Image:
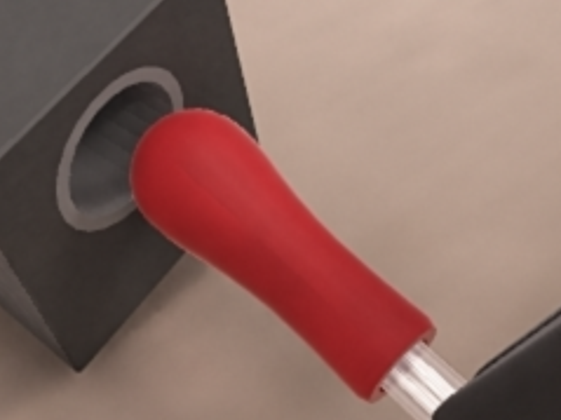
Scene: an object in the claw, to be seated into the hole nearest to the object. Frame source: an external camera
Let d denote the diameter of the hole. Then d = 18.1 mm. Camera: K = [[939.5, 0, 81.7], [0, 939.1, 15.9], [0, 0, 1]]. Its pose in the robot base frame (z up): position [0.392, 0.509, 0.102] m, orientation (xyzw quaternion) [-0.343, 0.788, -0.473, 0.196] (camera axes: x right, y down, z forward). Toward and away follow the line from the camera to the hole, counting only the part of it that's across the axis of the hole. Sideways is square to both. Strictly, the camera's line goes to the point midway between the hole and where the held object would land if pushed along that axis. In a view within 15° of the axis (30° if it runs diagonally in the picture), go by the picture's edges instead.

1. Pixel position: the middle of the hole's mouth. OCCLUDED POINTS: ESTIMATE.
[123, 150]

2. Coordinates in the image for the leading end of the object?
[152, 135]

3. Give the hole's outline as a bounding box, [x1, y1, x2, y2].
[68, 81, 173, 217]

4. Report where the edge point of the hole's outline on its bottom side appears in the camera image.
[84, 215]

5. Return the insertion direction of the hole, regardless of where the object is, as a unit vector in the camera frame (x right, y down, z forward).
[-0.69, -0.35, 0.63]

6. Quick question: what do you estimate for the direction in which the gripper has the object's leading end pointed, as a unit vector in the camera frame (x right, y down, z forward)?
[-0.61, -0.53, 0.58]

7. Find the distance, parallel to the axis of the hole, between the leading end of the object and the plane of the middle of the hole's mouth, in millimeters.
1.4 mm

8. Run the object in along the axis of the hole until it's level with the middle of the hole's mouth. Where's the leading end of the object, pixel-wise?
[144, 130]

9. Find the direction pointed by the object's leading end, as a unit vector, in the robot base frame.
[0.98, -0.08, 0.18]

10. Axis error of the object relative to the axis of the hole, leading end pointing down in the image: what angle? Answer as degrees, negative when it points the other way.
-11

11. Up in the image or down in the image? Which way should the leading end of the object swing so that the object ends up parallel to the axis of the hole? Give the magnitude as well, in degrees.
down, 11 degrees

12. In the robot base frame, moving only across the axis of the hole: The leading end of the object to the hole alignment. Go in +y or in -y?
+y

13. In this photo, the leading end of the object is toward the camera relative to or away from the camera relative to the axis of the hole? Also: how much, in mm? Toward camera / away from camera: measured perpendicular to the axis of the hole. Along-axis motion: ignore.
away, 1.7 mm

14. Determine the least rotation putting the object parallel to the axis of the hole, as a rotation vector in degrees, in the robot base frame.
[0, 10, 5]
